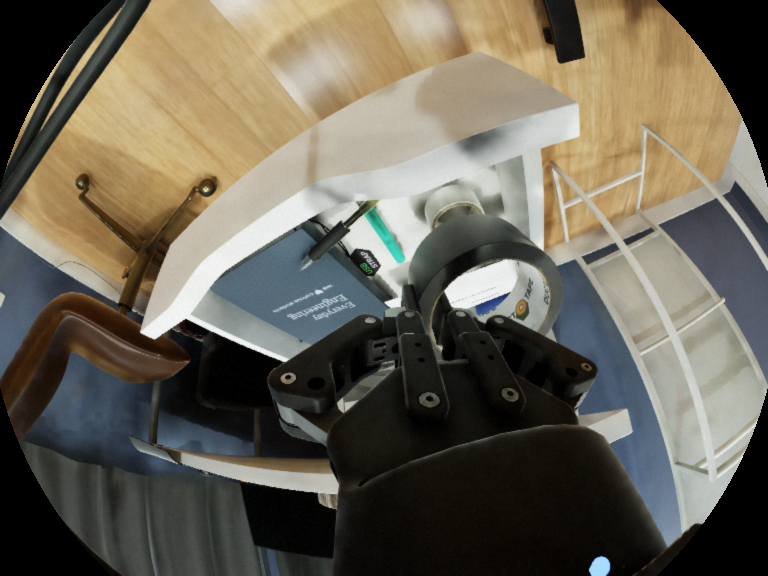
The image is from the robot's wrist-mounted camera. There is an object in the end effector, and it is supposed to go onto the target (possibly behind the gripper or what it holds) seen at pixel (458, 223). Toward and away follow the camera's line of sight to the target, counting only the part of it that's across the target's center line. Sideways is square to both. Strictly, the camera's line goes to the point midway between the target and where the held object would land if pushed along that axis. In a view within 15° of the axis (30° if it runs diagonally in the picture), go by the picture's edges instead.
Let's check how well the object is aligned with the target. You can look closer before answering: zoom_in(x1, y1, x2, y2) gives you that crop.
zoom_in(360, 170, 570, 380)
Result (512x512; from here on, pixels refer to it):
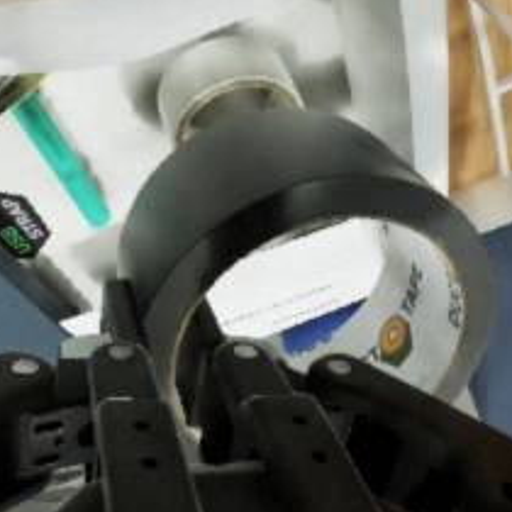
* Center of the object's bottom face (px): [274, 258]
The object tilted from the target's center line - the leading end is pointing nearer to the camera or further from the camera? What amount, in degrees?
24° further
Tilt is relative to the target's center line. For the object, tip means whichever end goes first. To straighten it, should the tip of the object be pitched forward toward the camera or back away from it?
The tip should be pitched forward toward the camera.
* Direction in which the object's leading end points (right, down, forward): [-0.01, -0.54, 0.84]
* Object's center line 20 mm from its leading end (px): [293, 294]
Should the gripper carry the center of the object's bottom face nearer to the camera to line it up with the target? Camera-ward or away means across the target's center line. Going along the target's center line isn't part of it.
Yes
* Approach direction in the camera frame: [-0.12, -0.83, 0.54]
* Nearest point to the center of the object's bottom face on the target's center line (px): [284, 244]
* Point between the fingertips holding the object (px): [146, 312]
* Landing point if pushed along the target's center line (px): [231, 145]
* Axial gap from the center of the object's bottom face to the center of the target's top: 4.84 cm
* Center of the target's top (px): [239, 131]
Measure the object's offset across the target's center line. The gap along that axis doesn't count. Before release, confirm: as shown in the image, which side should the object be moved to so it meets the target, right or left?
Right
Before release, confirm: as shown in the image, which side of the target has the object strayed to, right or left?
Left
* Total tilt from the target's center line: 25°
